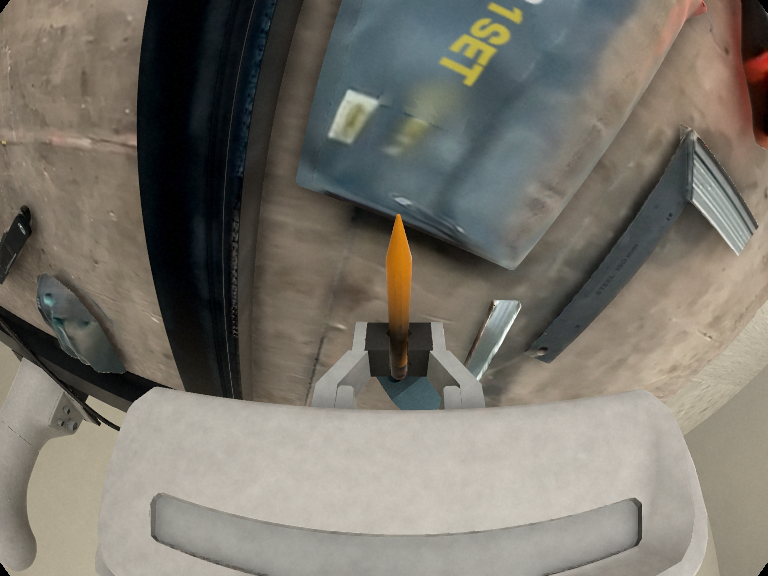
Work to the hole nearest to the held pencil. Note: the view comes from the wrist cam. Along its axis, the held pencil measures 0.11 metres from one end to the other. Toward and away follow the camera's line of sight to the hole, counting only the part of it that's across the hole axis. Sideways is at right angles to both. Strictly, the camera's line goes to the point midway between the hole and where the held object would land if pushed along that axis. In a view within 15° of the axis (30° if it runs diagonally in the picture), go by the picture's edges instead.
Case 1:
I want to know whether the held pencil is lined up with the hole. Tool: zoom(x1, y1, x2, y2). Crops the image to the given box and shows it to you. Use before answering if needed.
zoom(330, 320, 430, 420)
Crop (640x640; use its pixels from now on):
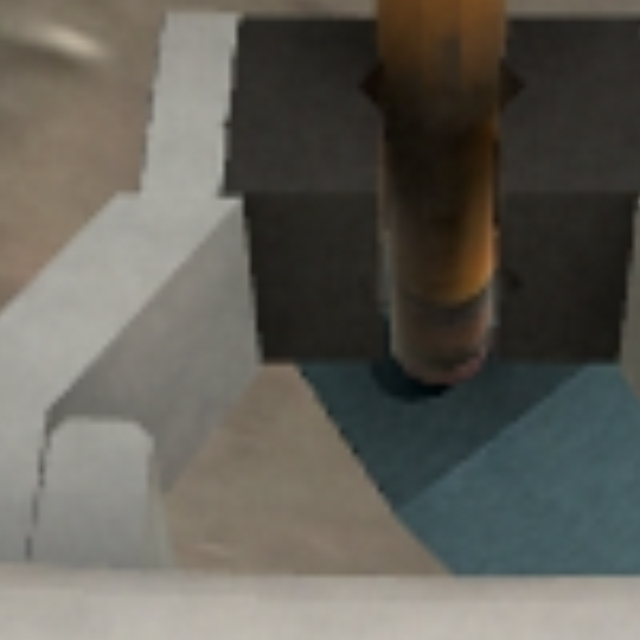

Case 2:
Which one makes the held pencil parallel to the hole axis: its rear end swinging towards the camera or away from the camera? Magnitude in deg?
24° away

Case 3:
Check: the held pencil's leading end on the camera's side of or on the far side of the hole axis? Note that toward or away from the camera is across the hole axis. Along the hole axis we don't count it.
camera's side

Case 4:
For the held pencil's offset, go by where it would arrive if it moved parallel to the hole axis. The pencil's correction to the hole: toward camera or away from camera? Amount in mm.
Away from camera, 3.6 mm.

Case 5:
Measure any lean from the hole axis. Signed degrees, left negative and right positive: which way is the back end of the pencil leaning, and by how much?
+14°

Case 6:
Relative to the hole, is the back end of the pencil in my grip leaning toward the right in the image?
Yes
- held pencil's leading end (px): (440, 347)
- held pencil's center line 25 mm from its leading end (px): (440, 223)
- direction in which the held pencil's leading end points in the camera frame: [0.04, 0.61, 0.80]
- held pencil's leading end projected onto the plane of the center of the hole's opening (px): (453, 364)
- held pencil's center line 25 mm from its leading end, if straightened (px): (305, 182)
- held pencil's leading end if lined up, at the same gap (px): (412, 330)
